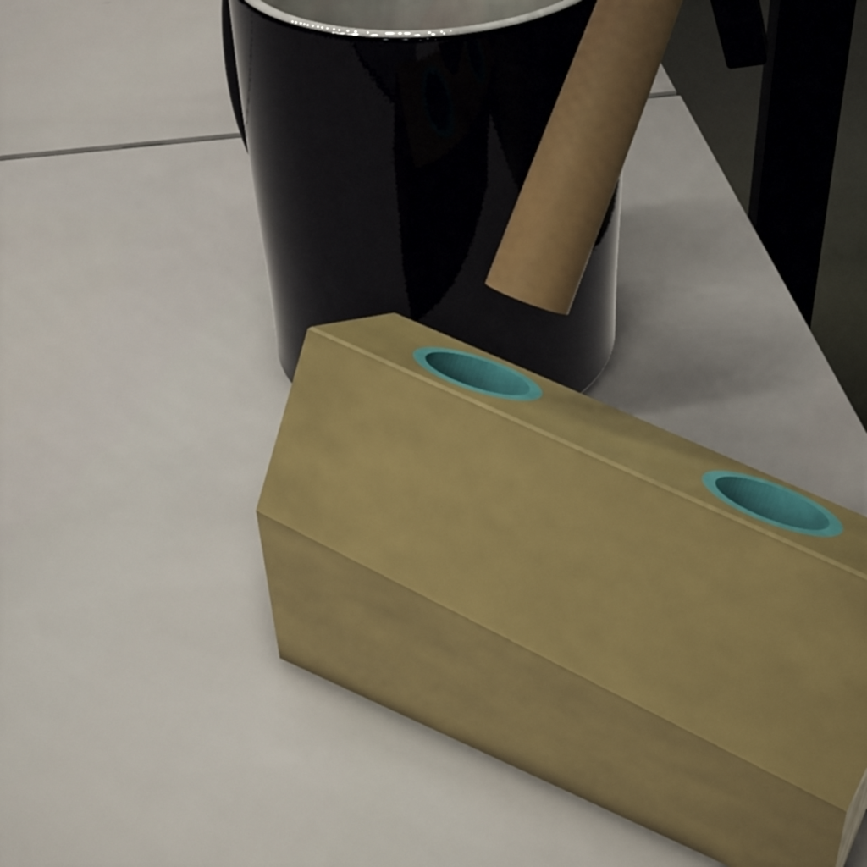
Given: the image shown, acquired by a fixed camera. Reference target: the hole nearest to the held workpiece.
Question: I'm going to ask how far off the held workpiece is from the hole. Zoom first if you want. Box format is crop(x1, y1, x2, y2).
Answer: crop(220, 0, 750, 530)
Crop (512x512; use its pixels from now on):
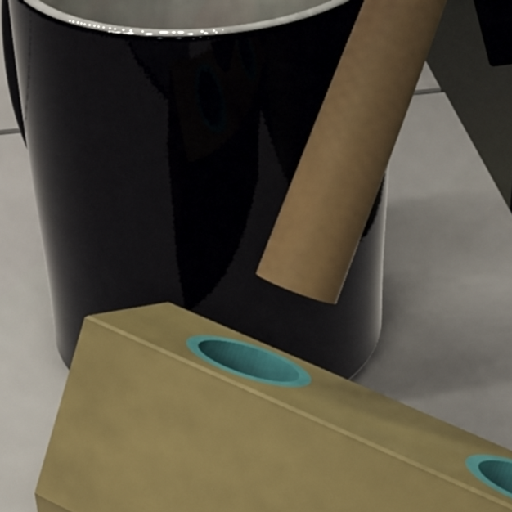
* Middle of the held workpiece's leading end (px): [296, 288]
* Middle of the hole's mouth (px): [248, 360]
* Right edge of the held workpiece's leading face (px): [336, 303]
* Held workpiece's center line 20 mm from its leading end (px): [338, 177]
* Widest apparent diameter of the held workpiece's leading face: 85 px
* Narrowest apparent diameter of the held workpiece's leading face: 8 px
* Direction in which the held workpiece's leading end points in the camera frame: [-0.34, 0.92, 0.20]
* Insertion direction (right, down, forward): [-0.29, 0.91, 0.30]
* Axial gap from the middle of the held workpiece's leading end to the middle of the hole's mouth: 15.5 mm
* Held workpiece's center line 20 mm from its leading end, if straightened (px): [332, 176]
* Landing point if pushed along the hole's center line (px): [268, 370]
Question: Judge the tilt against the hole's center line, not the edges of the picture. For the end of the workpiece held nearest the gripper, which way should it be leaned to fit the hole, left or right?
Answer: left
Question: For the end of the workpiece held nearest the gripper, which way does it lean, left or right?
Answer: right
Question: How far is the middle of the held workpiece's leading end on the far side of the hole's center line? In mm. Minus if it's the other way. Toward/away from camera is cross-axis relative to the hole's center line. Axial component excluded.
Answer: -2.5
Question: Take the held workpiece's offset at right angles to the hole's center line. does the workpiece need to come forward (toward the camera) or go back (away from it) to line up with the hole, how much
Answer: back, 2.5 mm
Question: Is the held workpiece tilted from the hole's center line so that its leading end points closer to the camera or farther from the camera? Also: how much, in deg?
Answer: 5.9 degrees closer
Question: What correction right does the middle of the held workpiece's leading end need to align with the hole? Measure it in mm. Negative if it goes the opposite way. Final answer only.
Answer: -3.9
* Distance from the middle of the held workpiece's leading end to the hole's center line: 4.6 mm
